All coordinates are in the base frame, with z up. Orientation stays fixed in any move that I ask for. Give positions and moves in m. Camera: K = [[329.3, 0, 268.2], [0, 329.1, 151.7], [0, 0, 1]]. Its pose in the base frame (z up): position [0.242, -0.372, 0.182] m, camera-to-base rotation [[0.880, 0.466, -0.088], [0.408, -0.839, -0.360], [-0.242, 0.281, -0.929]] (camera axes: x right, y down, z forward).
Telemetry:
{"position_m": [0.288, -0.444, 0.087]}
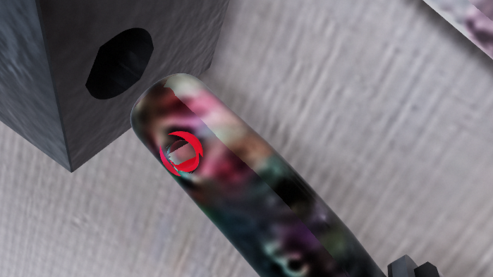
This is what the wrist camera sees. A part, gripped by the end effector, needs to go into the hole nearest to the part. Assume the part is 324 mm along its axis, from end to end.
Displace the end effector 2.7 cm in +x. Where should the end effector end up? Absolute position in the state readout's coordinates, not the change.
[0.315, -0.444, 0.087]
